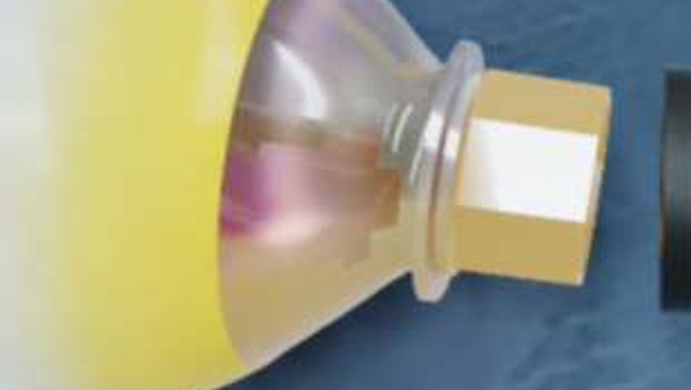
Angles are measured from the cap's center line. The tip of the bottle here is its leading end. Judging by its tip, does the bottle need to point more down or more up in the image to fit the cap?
up
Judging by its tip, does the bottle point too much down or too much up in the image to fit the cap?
down
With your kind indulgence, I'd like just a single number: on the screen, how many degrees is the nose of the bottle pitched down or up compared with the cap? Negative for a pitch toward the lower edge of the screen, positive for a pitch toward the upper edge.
-7°
